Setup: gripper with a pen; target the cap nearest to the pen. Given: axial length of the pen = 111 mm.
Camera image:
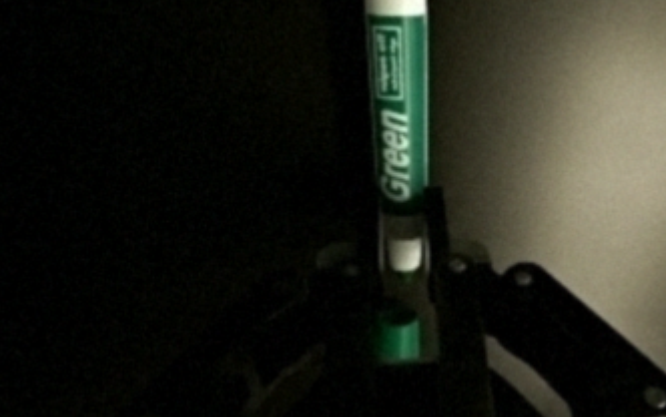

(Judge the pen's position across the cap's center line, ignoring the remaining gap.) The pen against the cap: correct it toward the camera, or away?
away

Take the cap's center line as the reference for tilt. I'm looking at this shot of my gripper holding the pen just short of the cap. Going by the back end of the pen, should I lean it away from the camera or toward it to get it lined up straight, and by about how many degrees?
Away from the camera, 5°

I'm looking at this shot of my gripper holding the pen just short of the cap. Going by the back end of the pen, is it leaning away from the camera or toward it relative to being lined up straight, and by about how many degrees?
Toward the camera, 5°

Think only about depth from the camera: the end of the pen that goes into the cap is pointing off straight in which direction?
Away from the camera

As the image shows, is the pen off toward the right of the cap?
Yes
